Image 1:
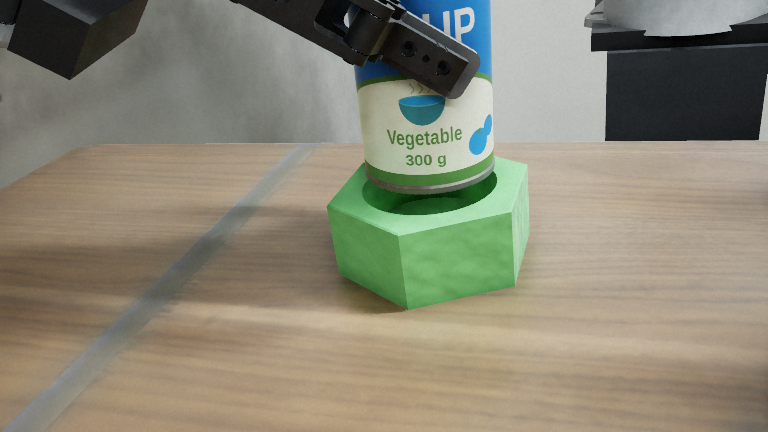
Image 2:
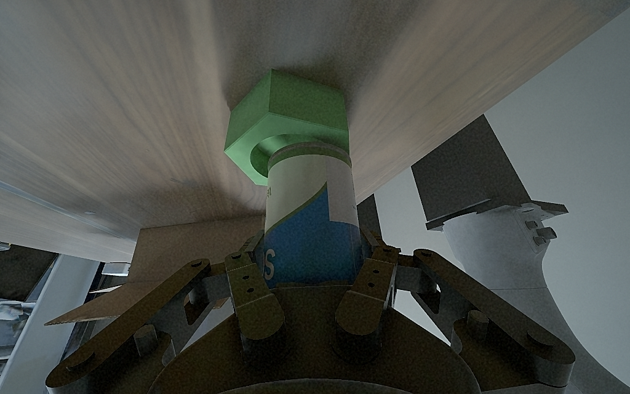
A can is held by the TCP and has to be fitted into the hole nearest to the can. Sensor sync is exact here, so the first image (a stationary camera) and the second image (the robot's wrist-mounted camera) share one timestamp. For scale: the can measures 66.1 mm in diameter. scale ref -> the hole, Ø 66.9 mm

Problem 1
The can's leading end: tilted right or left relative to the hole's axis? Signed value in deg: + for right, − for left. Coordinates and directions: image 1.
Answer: -2

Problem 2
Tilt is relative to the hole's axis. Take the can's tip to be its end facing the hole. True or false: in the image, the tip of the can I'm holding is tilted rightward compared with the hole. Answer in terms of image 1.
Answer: False

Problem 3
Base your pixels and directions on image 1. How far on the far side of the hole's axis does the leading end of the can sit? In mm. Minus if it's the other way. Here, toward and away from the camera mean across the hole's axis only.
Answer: 13.1

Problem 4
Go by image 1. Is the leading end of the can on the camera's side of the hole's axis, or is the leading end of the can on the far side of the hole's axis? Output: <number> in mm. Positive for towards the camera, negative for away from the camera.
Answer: -13.1
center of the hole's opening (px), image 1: (428, 183)
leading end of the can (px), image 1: (429, 166)
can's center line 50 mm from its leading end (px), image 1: (422, 69)
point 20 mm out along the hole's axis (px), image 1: (424, 146)
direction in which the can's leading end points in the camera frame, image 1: [0.09, 0.89, 0.46]
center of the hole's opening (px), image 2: (293, 163)
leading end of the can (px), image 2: (310, 167)
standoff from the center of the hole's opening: 3.7 mm
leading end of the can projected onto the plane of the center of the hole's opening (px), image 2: (309, 164)
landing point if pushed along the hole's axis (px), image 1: (430, 172)

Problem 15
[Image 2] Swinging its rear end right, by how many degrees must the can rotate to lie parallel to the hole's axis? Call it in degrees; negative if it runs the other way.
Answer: 0

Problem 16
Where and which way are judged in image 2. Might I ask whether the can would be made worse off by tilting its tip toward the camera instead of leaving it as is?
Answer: Yes
